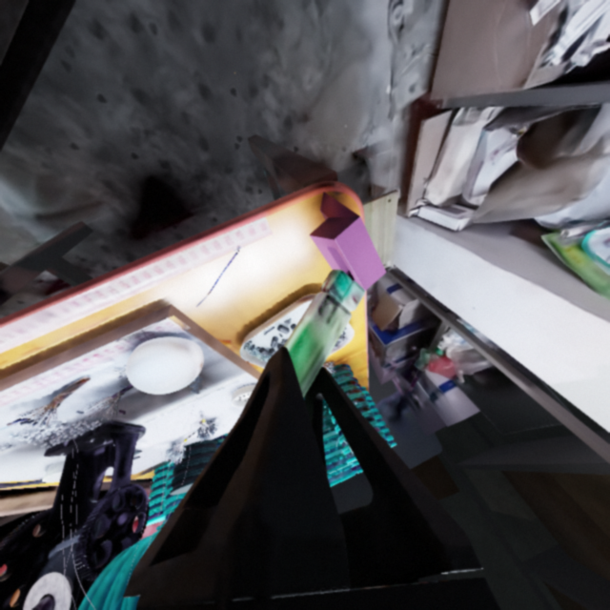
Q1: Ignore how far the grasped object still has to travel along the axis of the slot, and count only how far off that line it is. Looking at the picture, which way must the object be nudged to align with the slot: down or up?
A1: Up
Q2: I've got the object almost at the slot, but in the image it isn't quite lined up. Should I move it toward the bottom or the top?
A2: top
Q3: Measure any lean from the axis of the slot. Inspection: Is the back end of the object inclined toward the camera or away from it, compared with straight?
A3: The back end is inclined 6.1° toward the camera.
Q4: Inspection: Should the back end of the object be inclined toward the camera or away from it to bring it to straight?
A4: The back end should be inclined 6.1° away from the camera.
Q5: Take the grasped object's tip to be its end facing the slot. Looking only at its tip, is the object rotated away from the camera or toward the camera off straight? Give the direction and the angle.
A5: Away from the camera, 6.1°
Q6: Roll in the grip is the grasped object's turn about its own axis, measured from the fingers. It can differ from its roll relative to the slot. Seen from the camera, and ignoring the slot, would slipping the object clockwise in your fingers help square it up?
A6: No
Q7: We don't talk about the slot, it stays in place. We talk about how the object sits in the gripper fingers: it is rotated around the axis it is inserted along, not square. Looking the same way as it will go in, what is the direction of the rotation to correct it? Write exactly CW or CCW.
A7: CCW
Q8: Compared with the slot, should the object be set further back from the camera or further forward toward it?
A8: Further back
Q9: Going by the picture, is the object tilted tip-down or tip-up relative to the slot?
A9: tip-up
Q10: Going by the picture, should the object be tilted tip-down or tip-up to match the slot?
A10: tip-down
